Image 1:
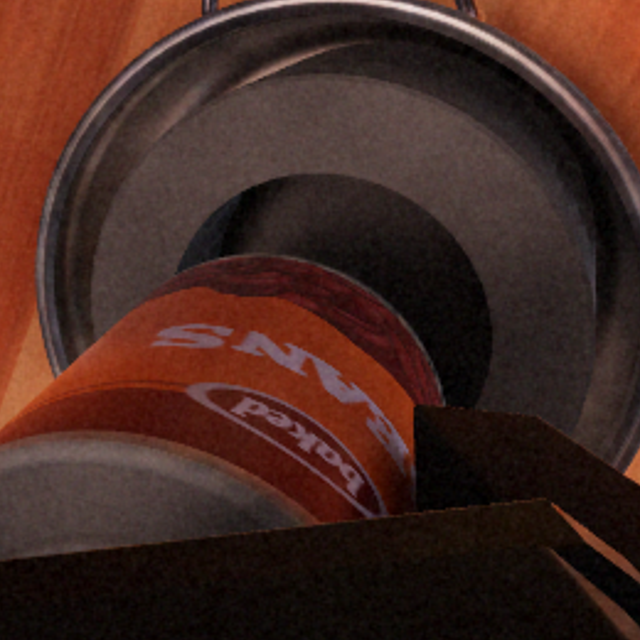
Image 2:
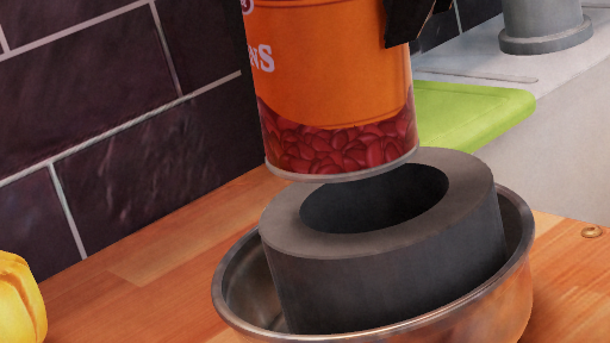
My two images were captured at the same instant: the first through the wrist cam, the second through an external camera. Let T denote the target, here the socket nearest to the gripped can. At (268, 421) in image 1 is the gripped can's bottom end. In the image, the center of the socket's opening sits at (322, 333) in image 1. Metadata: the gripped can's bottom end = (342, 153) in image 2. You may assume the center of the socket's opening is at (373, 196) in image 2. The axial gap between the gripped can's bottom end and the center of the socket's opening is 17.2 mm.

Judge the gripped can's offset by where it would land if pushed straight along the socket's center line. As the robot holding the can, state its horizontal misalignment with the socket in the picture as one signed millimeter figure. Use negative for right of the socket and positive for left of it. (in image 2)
+5.6 mm
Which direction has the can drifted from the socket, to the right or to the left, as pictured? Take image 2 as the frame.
It has drifted to the left.
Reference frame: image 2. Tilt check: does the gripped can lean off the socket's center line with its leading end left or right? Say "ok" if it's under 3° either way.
Left
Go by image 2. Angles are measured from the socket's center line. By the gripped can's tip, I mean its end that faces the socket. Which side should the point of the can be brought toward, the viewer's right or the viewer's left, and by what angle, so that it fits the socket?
The viewer's right, 6°
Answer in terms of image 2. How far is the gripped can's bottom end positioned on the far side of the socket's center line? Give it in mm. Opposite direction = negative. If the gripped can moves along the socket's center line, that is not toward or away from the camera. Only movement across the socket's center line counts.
-3.9
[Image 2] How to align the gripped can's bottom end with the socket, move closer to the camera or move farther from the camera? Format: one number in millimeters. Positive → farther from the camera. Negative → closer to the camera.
3.9
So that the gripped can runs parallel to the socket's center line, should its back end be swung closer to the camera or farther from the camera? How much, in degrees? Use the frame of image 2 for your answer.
1° closer
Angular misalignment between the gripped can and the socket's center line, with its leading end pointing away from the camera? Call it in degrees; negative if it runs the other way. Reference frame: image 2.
-1
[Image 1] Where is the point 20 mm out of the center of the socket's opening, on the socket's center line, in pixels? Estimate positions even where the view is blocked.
(285, 388)
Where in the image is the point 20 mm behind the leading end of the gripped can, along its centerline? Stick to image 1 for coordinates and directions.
(234, 487)
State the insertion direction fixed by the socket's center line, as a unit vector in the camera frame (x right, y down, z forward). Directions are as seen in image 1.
[0.34, -0.32, 0.88]
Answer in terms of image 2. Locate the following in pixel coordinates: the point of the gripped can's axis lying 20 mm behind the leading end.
(333, 86)
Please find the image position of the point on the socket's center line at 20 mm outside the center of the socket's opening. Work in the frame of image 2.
(358, 134)
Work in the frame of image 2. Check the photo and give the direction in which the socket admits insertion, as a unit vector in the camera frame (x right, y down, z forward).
[0.24, 0.90, 0.37]
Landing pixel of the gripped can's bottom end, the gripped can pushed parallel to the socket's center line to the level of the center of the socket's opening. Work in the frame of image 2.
(355, 206)
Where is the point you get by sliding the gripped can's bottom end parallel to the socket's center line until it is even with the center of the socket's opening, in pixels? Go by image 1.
(301, 372)
